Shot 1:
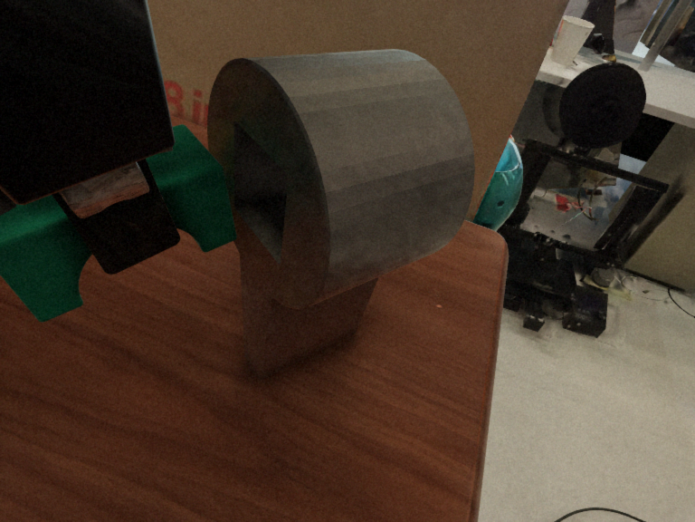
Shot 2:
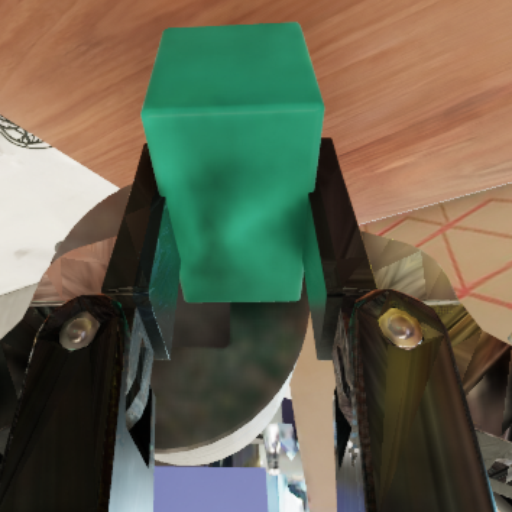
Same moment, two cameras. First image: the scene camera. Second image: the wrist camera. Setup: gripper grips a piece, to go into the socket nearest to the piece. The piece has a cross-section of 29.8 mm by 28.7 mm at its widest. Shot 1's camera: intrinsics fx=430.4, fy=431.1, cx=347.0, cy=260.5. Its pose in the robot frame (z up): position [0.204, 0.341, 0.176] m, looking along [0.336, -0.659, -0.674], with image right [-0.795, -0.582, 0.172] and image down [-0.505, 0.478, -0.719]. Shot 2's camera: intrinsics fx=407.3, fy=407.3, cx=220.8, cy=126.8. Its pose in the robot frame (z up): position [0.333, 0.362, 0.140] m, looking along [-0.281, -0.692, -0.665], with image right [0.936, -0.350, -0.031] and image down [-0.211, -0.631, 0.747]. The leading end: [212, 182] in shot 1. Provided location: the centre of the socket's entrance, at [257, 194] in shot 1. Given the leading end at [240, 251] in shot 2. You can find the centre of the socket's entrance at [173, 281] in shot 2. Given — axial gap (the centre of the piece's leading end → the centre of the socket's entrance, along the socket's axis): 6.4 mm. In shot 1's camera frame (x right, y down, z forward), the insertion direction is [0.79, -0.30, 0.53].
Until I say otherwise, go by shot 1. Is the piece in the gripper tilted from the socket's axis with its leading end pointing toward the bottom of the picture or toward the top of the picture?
up
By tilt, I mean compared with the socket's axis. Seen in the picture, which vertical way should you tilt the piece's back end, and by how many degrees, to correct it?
Up, 7°
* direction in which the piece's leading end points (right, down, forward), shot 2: [0.06, 0.77, 0.64]
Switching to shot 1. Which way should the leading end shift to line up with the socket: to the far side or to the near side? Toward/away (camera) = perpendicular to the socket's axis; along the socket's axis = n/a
near side
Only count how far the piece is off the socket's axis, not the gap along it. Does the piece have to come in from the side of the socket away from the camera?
Yes
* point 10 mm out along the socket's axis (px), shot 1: [226, 201]
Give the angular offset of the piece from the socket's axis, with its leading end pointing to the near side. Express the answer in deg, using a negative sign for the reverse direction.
+5
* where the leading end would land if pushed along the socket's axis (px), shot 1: [230, 178]
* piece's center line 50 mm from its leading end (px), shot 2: [233, 104]
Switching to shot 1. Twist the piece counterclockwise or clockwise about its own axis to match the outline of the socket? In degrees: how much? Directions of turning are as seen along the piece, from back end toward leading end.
clockwise, 1 degree
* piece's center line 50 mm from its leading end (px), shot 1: [44, 242]
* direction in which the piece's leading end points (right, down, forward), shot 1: [0.80, -0.41, 0.43]
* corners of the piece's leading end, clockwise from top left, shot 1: [184, 121], [223, 165], [238, 240], [203, 195]
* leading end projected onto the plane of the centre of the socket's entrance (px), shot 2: [241, 260]
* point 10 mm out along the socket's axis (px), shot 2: [168, 266]
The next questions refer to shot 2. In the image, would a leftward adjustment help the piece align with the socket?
Yes
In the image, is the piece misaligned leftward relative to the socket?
No
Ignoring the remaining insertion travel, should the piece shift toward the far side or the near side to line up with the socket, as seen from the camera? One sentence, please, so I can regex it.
It should shift toward the near side.
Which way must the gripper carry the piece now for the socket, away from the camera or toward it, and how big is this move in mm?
Toward the camera, 2 mm.
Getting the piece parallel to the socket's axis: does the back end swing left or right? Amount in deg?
left, 1 degree
